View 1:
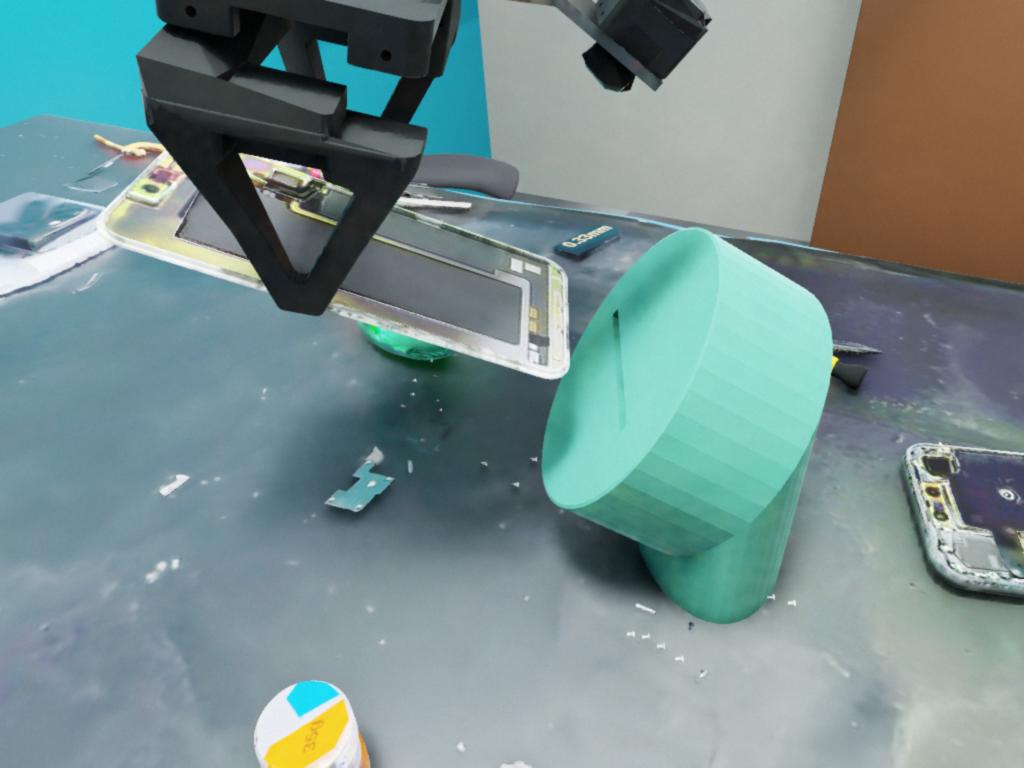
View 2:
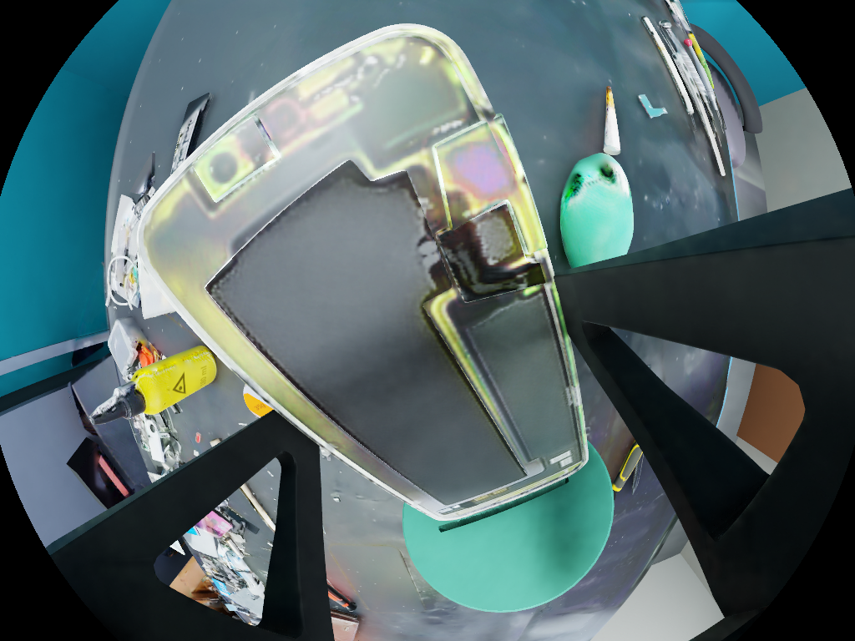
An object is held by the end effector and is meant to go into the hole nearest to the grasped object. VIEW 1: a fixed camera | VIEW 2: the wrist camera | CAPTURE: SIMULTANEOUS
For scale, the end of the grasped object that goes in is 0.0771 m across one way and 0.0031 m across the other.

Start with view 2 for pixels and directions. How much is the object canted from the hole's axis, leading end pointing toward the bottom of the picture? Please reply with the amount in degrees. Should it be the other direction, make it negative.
+7.4

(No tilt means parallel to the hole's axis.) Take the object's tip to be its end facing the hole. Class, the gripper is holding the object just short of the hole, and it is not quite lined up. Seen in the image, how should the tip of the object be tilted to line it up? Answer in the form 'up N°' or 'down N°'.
up 7.4°

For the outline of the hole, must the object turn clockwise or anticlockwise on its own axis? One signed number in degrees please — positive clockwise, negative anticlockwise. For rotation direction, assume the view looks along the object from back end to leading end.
-2.3

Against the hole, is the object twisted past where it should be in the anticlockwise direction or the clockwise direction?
clockwise
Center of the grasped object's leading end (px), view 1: (569, 321)
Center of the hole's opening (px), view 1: (618, 364)
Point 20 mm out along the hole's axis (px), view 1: (576, 342)
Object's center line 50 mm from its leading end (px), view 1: (450, 280)
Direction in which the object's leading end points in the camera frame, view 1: [0.93, 0.30, 0.20]
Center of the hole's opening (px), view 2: (503, 507)
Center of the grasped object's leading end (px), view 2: (513, 498)
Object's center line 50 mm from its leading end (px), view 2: (483, 458)
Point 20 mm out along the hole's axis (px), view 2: (497, 502)
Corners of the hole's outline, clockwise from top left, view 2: (437, 526), (566, 475), (569, 481), (439, 533)
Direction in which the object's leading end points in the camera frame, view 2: [0.43, 0.73, 0.54]
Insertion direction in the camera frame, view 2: [0.36, 0.66, 0.65]
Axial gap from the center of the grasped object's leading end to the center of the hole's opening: 24.8 mm
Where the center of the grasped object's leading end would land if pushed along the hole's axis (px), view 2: (519, 505)
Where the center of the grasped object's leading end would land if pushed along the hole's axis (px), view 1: (621, 348)

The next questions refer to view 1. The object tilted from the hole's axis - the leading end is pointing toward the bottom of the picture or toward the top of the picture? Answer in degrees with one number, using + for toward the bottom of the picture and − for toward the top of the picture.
-8.4

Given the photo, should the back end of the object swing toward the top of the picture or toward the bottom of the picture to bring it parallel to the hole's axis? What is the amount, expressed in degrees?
Up, 8.4 degrees

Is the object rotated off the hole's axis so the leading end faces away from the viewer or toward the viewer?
Toward

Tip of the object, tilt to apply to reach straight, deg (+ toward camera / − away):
-1.9°
